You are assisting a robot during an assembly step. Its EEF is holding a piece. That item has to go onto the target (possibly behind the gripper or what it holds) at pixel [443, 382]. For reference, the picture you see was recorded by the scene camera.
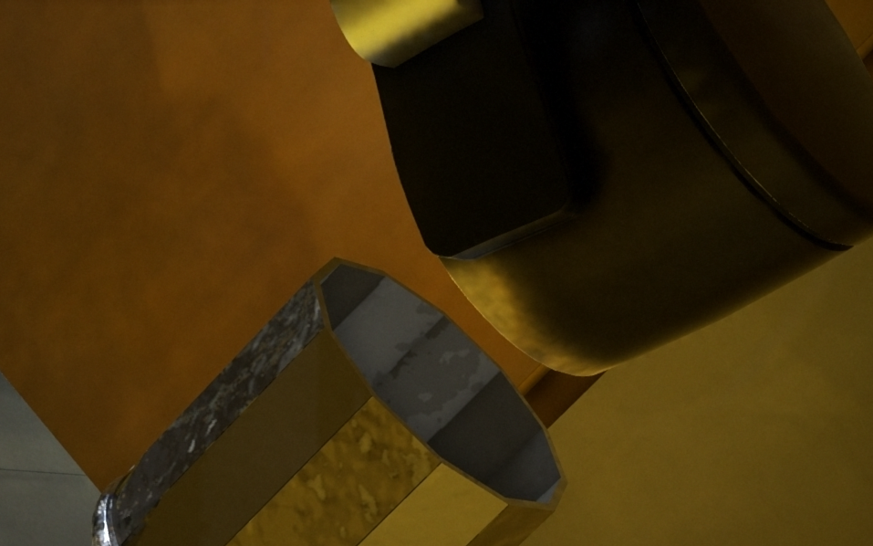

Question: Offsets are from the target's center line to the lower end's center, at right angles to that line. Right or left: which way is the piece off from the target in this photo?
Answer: It's off to the left.

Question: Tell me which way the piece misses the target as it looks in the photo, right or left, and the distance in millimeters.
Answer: Left, 10 millimeters

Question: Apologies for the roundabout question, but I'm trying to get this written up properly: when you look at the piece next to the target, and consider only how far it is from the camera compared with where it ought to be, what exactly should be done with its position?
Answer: Move it closer to the camera

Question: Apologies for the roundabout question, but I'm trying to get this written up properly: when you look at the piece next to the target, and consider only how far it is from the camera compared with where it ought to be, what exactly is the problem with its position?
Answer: It's too far from the camera

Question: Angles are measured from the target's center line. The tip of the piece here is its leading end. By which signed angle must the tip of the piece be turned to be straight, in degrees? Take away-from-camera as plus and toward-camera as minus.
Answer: -9°

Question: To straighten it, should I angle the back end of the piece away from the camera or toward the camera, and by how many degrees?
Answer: Away from the camera, 9 degrees

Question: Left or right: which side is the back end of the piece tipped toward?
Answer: Right

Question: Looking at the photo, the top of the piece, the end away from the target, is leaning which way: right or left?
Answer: right
